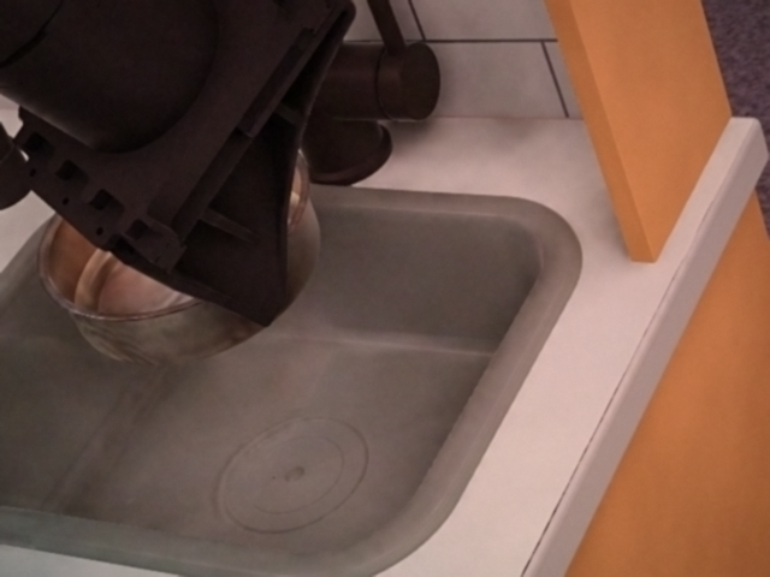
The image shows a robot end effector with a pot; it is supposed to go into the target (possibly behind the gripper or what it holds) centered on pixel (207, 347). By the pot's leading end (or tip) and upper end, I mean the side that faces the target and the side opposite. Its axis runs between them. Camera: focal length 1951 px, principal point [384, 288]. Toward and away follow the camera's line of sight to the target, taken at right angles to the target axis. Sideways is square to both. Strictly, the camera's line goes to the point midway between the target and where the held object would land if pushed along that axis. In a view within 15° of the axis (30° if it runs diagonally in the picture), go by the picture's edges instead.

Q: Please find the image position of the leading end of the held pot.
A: [201, 279]

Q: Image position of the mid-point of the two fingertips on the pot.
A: [269, 305]

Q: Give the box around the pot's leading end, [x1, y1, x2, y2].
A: [86, 196, 317, 368]

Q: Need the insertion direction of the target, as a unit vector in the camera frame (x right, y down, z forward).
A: [0.32, 0.73, 0.60]

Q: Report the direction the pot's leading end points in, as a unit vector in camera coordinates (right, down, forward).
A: [0.28, 0.71, 0.64]

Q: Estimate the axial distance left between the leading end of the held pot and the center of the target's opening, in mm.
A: 24 mm

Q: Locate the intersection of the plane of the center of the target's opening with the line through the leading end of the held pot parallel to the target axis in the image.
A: [226, 328]

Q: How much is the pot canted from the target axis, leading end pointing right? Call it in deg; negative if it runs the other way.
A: -1

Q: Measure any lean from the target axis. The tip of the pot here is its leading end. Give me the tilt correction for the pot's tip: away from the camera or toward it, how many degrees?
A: Toward the camera, 4°

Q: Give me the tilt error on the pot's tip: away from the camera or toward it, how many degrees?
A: Away from the camera, 4°

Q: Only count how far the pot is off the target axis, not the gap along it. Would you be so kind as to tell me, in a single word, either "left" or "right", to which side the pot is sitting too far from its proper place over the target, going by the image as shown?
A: right

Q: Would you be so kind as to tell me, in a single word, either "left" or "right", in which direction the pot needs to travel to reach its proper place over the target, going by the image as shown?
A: left

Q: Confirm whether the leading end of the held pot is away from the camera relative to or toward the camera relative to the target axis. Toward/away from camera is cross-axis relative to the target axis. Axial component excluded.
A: away

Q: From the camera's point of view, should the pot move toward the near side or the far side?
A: Toward the near side.

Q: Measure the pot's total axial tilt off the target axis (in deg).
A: 4 degrees
